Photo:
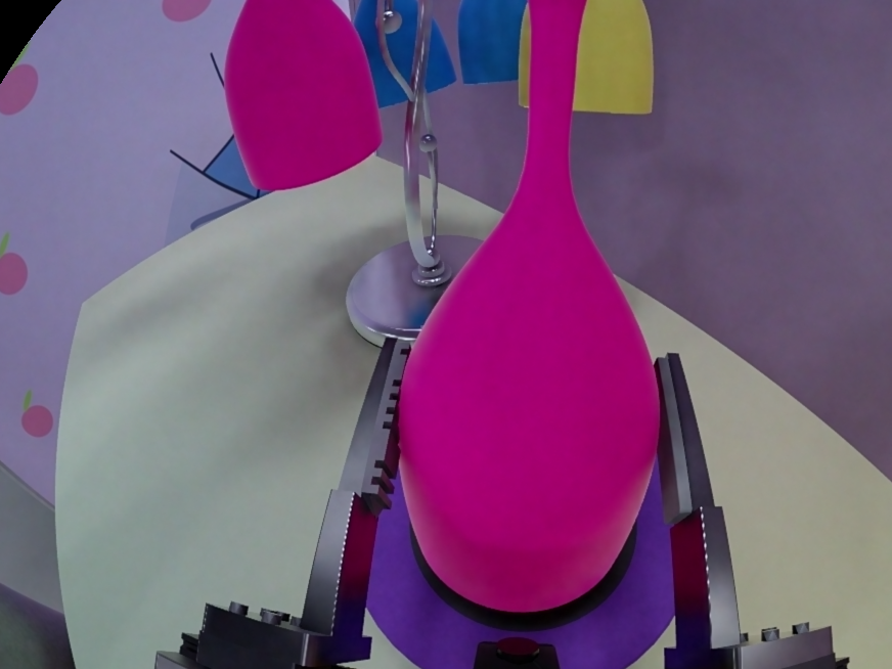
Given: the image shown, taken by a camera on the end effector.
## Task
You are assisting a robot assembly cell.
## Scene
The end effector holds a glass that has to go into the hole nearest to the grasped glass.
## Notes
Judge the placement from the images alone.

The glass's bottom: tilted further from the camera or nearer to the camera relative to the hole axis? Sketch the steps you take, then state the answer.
If it were straight, the glass would be seen about 23° from end-on
It's seen about 30° from end-on
Its top leans 30 - 23 = 7° further from the camera, so its bottom points nearer to the camera
Answer: nearer

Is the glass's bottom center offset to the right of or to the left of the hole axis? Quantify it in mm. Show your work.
Bottom at (520, 511), hole at (524, 517)
Gap along the axis ≈ 16.4 mm
Pushed straight in, it lands at (519, 526)
Its miss has a component of 4.0 px to the left
Scale that way ≈ 2.37 px/mm
Offset = 4.0 / 2.37 = 1.7 mm
Answer: left, 1.7 mm

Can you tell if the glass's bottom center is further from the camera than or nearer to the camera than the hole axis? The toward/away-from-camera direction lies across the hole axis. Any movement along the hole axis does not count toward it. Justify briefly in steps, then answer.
Bottom at (520, 511), hole at (524, 517)
Gap along the axis ≈ 16.4 mm
Pushed straight in, it lands at (519, 526)
Its miss has a component of 10.0 px nearer to the camera
Scale that way ≈ 2.17 px/mm
Offset = 10.0 / 2.17 = 4.6 mm
Answer: nearer
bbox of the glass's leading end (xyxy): [415, 432, 623, 612]
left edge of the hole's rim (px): (427, 507)
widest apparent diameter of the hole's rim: 195 px
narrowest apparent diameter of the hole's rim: 177 px
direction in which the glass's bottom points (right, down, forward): [-0.03, 0.72, 0.69]
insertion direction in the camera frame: [-0.02, 0.63, 0.77]
